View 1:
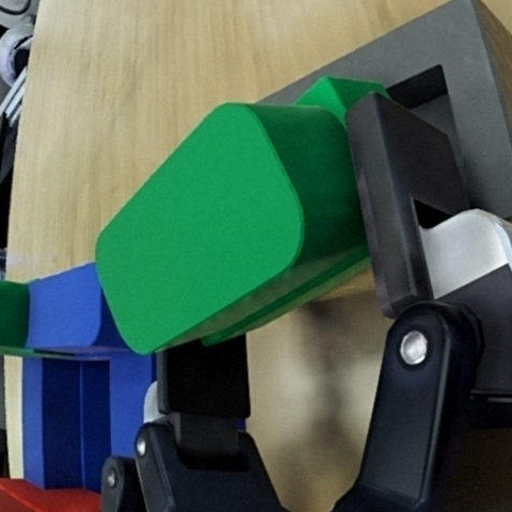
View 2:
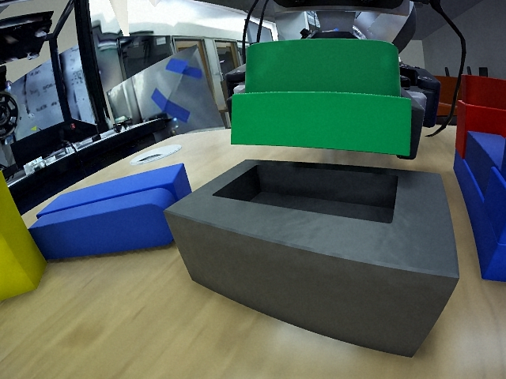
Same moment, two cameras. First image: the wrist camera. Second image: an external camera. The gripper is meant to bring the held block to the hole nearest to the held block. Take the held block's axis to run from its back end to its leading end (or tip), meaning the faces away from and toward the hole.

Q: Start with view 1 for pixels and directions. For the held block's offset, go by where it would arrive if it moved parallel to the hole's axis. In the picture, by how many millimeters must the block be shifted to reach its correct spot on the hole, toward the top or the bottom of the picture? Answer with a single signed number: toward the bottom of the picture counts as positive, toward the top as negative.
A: -13 mm
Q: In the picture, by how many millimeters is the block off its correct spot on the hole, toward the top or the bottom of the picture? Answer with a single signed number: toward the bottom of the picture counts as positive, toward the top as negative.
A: +13 mm
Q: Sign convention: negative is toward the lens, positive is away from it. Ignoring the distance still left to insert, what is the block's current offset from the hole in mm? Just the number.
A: -5
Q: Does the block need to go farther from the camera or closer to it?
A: Farther from the camera, by 5 mm.
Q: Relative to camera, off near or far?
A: Near
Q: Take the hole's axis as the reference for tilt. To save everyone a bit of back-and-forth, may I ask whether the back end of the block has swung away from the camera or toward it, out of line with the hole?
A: Toward
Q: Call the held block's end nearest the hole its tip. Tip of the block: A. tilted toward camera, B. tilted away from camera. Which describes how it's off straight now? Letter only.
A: B
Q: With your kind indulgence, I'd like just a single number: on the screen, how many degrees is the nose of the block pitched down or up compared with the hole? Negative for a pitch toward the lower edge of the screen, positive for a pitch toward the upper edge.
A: +16°
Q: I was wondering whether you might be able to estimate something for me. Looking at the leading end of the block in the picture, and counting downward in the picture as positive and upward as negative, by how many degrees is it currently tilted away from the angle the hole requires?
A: -16°
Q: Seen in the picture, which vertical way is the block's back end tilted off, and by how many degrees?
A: Down, 16°
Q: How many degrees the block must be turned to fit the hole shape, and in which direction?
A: 13° clockwise
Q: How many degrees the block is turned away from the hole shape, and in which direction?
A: 13° counterclockwise
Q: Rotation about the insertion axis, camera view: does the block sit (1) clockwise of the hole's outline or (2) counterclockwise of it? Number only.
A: 2
